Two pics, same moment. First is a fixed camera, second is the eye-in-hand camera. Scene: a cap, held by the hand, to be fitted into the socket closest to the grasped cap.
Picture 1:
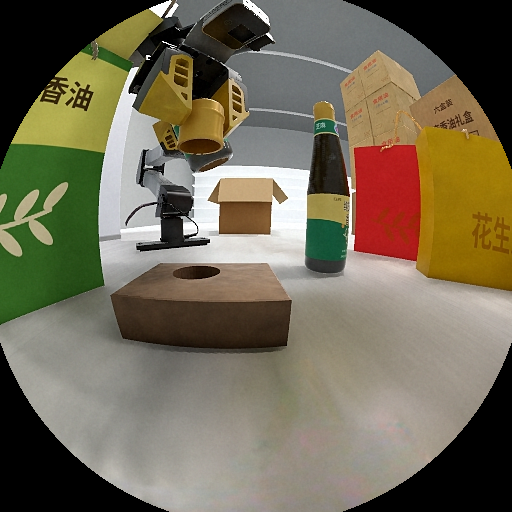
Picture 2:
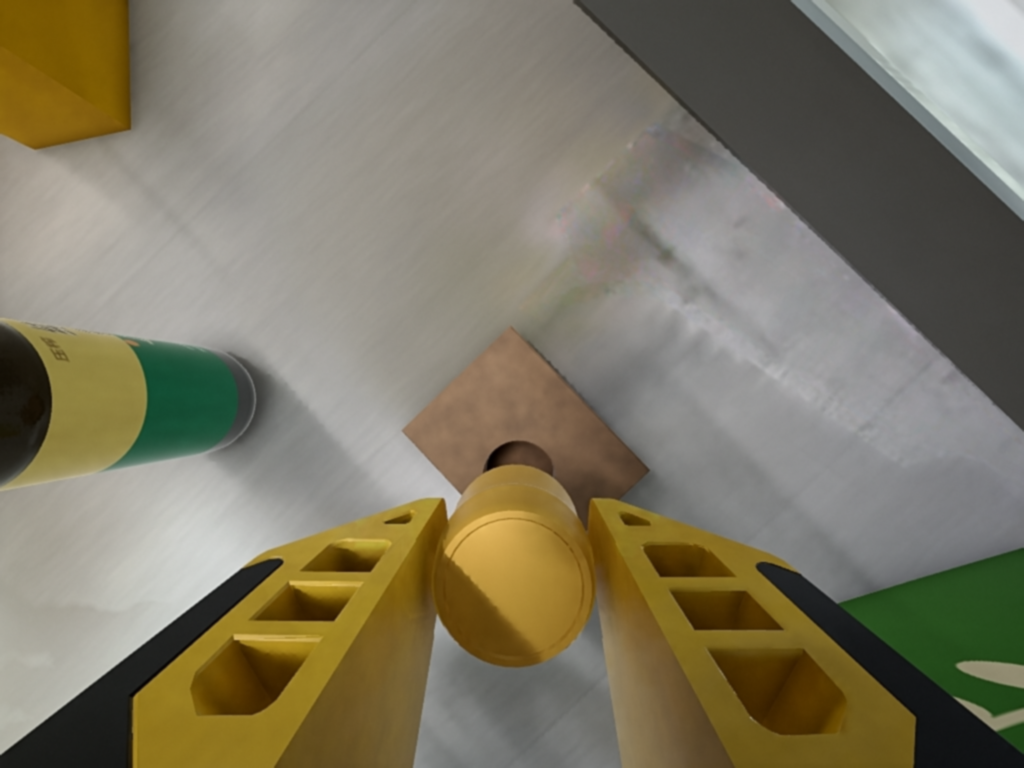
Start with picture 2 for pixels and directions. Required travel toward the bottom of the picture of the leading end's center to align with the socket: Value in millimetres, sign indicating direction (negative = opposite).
+6.2
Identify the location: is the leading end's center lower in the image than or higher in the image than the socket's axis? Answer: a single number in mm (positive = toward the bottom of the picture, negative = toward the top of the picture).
-6.2
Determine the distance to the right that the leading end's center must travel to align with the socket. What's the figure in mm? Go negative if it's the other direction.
-1.2
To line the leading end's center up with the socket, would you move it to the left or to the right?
left
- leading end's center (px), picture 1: (200, 146)
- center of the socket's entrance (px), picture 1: (196, 271)
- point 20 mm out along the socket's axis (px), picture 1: (194, 245)
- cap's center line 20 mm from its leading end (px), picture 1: (201, 123)
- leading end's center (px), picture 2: (515, 525)
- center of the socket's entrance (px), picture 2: (518, 477)
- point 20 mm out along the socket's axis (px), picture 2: (517, 486)
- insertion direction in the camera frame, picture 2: [0.04, 0.02, 1.00]
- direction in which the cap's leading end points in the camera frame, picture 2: [0.02, 0.01, 1.00]
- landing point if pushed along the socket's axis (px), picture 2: (521, 464)
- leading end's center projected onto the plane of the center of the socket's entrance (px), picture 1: (199, 273)
